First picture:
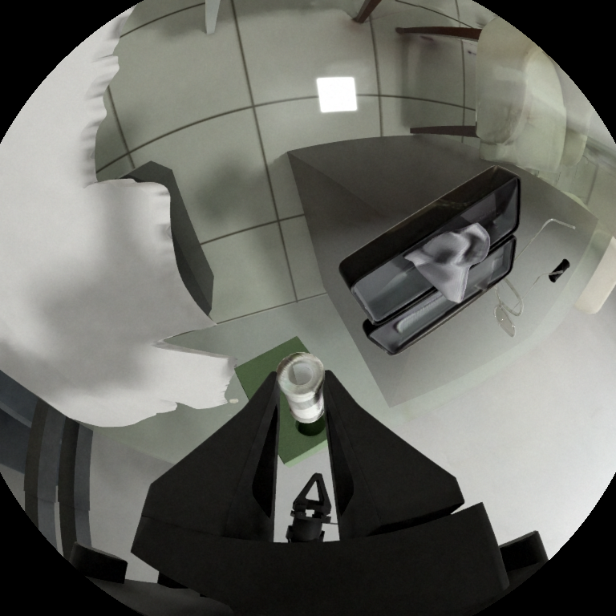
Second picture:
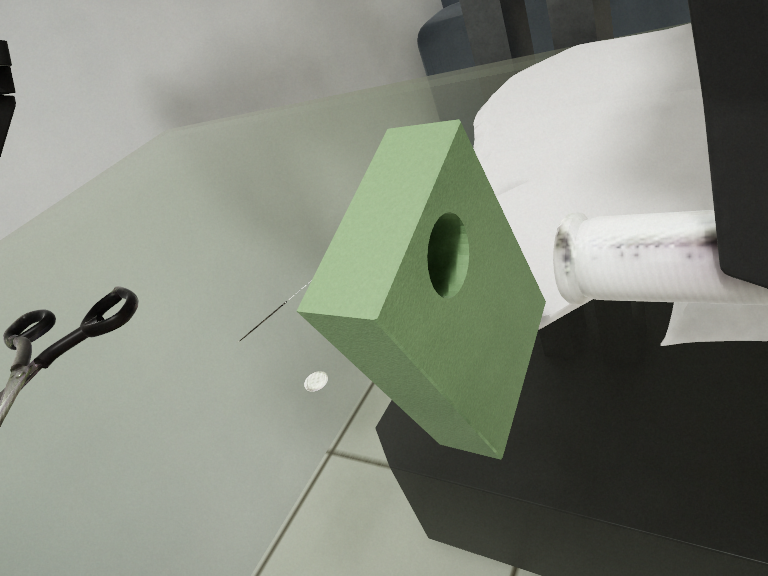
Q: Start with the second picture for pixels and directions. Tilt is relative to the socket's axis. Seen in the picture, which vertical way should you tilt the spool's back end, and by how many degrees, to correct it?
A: Down, 3°
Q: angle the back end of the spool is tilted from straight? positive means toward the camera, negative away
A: +2°
